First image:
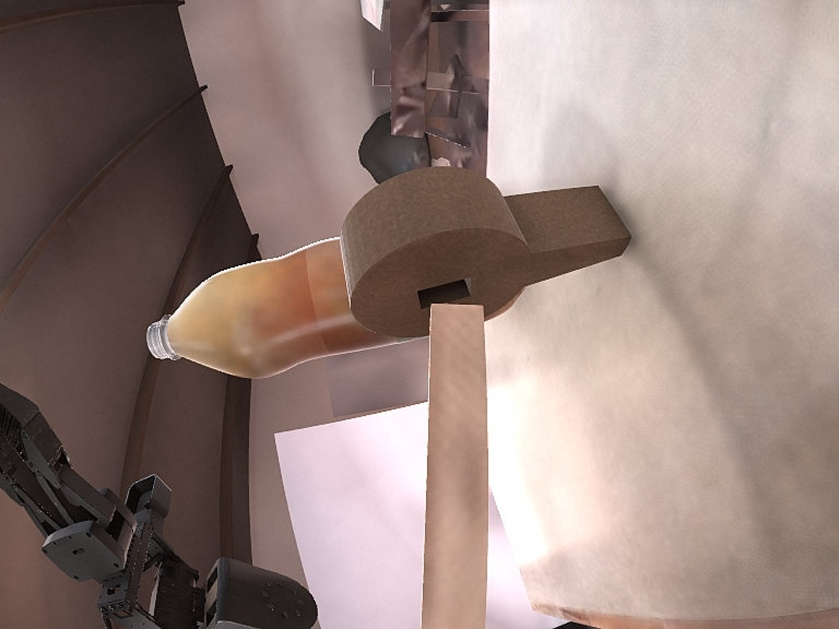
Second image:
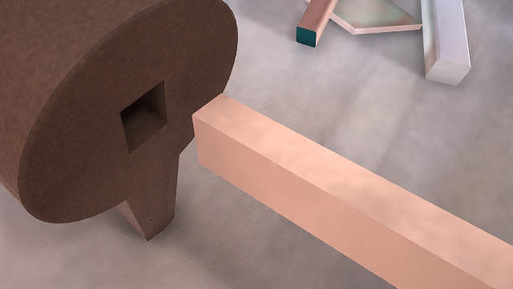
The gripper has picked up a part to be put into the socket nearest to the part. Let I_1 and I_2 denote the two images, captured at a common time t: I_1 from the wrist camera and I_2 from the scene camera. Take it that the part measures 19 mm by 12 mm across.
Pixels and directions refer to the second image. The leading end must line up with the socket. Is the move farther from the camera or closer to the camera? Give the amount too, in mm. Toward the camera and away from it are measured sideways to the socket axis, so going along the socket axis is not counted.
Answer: 4.7 mm closer

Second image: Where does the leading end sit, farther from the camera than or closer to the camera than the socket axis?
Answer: farther

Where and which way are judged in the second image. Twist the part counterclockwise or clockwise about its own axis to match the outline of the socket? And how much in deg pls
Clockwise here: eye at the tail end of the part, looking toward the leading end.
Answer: 6.8° counterclockwise

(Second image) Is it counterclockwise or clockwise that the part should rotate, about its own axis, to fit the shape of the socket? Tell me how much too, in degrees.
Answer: 6.8° counterclockwise

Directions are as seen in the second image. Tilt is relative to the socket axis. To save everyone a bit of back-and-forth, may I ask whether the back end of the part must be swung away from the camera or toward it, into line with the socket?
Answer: Away

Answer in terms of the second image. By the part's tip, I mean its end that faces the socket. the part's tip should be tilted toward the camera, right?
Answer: yes

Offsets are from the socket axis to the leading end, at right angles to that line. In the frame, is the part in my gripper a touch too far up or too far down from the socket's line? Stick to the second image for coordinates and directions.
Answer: up

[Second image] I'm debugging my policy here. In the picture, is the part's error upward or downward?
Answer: Upward

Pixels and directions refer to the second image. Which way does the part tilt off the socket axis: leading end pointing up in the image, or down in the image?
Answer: down

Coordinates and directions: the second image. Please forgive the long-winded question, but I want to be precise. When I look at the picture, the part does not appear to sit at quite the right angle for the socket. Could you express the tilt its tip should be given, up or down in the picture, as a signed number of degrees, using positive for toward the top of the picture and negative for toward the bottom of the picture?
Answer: +8.0°
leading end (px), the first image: [455, 312]
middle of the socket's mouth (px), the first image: [445, 293]
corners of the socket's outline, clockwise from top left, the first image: [417, 291], [471, 277], [470, 296], [421, 309]
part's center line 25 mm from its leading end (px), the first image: [456, 375]
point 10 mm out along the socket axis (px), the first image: [451, 314]
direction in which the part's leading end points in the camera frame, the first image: [0.03, -0.87, 0.48]
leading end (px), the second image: [209, 128]
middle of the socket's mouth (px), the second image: [145, 118]
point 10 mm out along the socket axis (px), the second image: [169, 139]
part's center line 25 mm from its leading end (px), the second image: [277, 168]
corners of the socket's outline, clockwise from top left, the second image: [119, 112], [163, 79], [167, 123], [129, 154]
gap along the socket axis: 15.2 mm
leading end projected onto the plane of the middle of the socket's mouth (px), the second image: [173, 98]
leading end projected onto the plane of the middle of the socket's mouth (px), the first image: [445, 279]

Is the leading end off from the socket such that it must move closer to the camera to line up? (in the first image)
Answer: no
